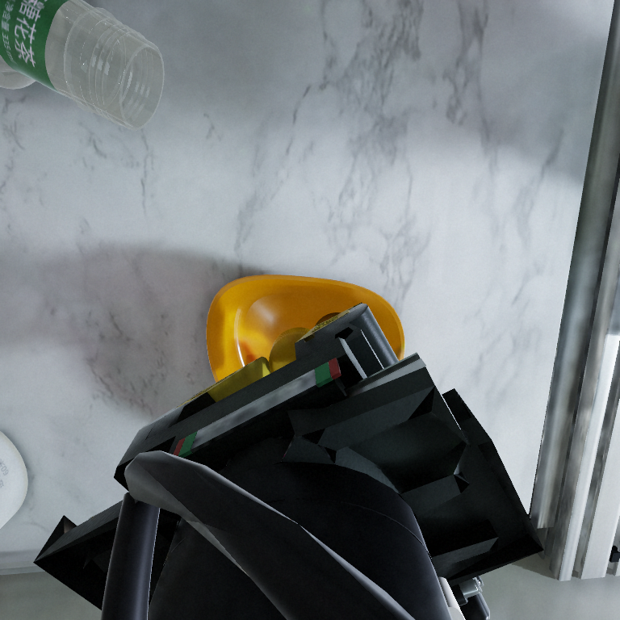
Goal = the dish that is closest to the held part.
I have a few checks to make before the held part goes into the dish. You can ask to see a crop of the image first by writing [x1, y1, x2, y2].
[80, 180, 440, 540]
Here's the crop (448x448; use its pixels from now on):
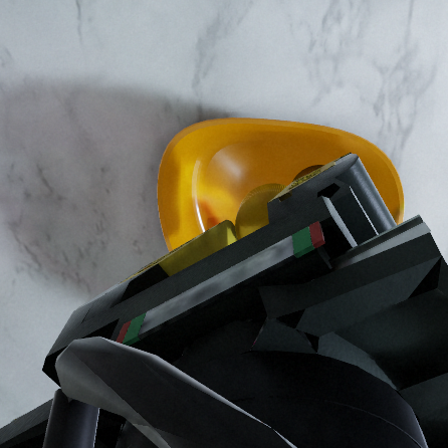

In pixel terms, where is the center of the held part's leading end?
[273, 217]

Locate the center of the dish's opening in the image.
[276, 227]

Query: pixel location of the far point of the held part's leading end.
[276, 250]

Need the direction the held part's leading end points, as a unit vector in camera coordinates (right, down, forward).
[0.04, -0.23, 0.97]

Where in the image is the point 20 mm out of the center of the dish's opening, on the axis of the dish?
[278, 247]

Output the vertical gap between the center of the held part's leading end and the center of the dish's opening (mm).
5.7 mm

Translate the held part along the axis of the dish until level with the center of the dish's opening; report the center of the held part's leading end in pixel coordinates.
[273, 212]

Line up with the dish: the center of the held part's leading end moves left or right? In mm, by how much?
Right, 0.8 mm

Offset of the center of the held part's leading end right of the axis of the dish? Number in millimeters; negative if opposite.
-0.8

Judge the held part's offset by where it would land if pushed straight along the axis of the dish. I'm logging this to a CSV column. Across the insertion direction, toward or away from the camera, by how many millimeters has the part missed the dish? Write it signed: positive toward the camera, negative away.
6.9

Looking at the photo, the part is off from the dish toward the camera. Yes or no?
Yes

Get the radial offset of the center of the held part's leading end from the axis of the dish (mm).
6.9 mm
